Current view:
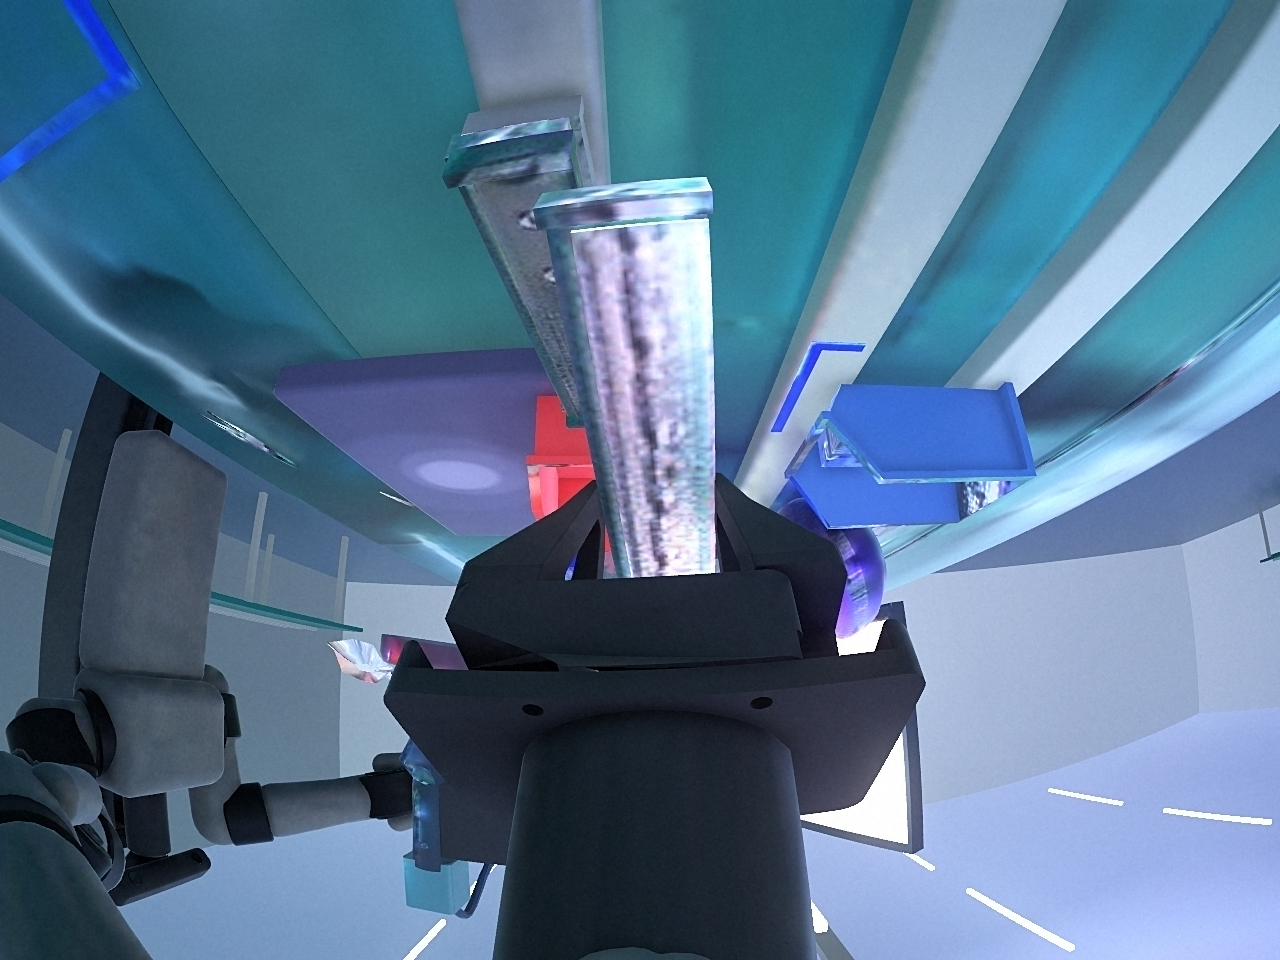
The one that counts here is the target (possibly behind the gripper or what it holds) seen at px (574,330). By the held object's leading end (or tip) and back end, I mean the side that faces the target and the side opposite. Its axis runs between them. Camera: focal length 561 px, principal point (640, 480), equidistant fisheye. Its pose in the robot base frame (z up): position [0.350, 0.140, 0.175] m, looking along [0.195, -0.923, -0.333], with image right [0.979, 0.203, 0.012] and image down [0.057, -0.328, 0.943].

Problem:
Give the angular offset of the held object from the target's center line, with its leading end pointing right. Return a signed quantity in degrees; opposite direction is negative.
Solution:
2

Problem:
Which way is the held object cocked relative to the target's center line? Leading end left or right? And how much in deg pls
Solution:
Right, 2 degrees

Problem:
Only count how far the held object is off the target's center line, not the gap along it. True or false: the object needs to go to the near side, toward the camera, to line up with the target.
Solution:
False

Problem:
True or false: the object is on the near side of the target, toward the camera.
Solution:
True

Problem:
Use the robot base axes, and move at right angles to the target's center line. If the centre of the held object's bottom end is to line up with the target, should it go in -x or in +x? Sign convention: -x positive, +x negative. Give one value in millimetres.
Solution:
26.6

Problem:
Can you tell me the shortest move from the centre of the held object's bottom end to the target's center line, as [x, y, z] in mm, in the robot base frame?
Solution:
[-26.6, -27.9, 0.0]

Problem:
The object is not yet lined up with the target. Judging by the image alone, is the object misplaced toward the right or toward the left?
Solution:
Toward the right

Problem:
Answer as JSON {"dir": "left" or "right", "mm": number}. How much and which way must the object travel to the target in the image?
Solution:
{"dir": "left", "mm": 30.4}

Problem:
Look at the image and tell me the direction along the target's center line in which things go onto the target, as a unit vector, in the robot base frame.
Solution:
[0.00, 0.00, -1.00]

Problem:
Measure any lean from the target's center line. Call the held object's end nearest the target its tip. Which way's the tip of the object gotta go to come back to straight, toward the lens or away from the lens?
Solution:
Toward

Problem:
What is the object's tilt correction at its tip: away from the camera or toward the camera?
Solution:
The tip needs 26° toward the camera.
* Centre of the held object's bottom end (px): (655, 465)
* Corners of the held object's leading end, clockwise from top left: (542, 193), (706, 177), (714, 612), (627, 617)
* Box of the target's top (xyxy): [471, 170, 634, 419]
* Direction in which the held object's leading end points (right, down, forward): [0.00, -0.70, 0.72]
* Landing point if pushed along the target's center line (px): (650, 297)
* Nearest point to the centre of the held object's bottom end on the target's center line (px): (567, 487)
